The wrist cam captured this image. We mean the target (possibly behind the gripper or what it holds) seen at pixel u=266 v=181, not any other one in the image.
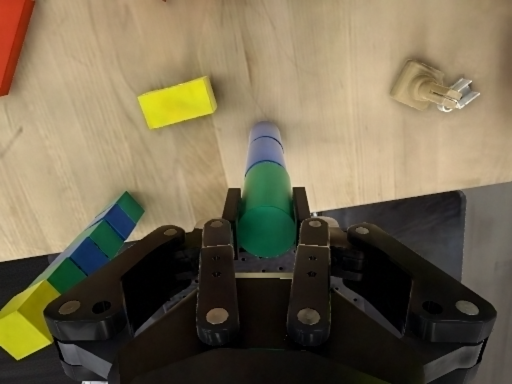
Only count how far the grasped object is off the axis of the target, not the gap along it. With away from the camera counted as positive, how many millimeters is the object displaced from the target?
-2.4 mm
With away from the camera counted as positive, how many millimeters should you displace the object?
2.4 mm
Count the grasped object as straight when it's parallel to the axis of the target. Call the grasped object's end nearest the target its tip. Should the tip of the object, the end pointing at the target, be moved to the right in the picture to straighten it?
No
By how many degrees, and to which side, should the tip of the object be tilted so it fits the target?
2° to the left
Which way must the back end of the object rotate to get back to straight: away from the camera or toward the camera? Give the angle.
Toward the camera, 2°
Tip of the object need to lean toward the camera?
No
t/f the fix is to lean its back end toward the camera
true
